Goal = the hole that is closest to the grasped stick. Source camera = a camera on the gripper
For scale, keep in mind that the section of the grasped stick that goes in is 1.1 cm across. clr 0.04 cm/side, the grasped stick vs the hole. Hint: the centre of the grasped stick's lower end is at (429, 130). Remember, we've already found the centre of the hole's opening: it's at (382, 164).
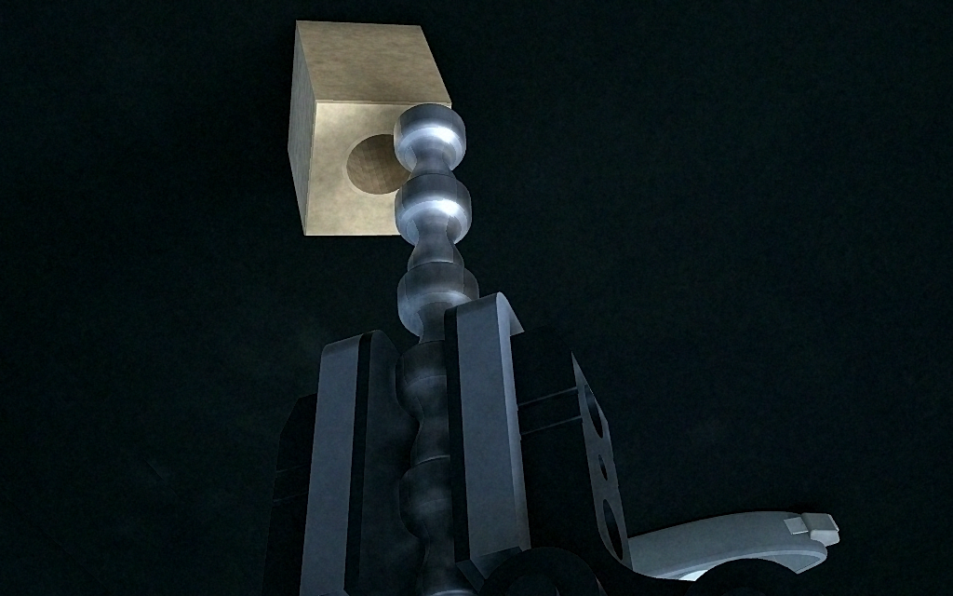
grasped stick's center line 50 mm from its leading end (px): (441, 388)
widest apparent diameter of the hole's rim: 71 px
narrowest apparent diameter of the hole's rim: 59 px
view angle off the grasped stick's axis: 39.1°
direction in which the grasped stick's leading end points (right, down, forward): [-0.06, -0.73, 0.68]
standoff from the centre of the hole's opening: 10 mm
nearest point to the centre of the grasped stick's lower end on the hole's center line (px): (392, 199)
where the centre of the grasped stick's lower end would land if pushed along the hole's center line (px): (417, 97)
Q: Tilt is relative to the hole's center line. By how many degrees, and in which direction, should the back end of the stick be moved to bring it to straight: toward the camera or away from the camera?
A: 4.2°, toward the camera
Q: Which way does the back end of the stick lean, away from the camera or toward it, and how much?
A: Away from the camera, 4.2 degrees.
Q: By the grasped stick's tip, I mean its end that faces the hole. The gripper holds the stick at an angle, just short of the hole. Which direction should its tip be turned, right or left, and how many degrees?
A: Left, 10.9 degrees
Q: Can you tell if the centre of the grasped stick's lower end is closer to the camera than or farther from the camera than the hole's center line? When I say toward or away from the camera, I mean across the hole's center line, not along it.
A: closer
